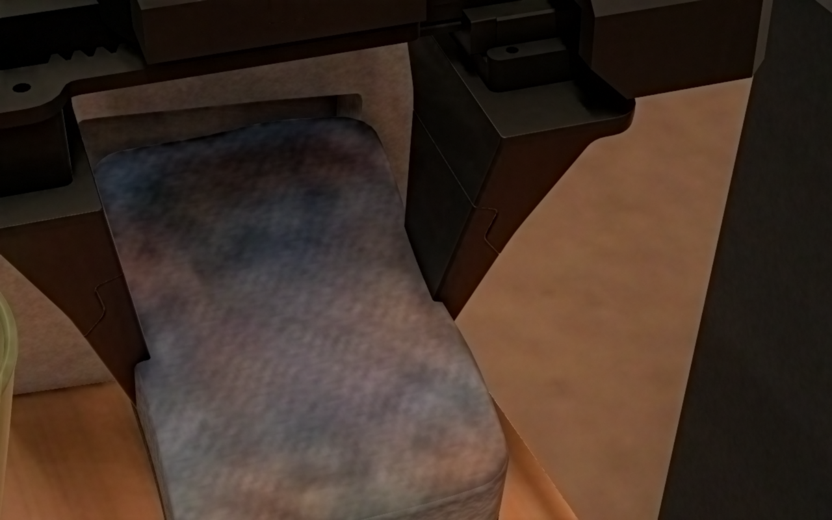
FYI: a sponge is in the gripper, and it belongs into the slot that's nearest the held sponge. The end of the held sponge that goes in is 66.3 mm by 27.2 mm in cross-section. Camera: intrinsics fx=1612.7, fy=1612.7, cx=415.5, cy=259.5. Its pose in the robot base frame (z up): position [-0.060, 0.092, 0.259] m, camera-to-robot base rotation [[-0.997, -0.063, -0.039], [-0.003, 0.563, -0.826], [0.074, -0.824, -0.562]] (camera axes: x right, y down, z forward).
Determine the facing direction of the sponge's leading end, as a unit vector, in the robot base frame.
[0.32, -0.92, 0.22]

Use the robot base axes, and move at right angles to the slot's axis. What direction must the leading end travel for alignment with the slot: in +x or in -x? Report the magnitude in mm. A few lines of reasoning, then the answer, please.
Move right ≈ -0.2 mm, along [-0.88, -0.30, 0.36]
Move away from the camera ≈ 0.1 mm, along [-0.34, -0.11, -0.93]
x: -0.2 × -0.88 + 0.1 × -0.34 = 0.1 mm
So: 0.1 mm +x

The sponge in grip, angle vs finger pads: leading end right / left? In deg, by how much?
0°

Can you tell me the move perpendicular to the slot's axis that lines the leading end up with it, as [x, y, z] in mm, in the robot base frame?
[0.1, 0.0, -0.1]

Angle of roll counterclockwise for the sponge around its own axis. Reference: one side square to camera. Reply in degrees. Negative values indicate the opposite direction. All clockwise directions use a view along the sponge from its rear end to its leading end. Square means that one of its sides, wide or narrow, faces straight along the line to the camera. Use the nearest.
-12

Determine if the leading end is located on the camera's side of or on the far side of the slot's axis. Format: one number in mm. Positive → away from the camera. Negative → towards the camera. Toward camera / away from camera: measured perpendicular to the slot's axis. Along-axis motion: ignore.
-0.1

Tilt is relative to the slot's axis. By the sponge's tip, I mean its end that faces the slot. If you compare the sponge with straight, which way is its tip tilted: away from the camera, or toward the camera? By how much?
Toward the camera, 12 degrees

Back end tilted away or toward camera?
away

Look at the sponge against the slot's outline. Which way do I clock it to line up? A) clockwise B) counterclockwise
A

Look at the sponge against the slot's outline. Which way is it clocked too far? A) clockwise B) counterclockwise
B

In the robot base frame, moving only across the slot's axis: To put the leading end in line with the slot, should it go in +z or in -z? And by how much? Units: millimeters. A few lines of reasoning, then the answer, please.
Move right ≈ -0.2 mm, along [-0.88, -0.30, 0.36]
Move away from the camera ≈ 0.1 mm, along [-0.34, -0.11, -0.93]
z: -0.2 × 0.36 + 0.1 × -0.93 = -0.2 mm
So: 0.2 mm -z
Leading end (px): (228, 166)
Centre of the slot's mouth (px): (223, 156)
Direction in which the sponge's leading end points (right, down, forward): [-0.30, -0.72, 0.63]
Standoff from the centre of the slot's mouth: 4.8 mm
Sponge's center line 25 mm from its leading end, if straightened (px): (254, 224)
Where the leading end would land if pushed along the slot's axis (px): (223, 156)
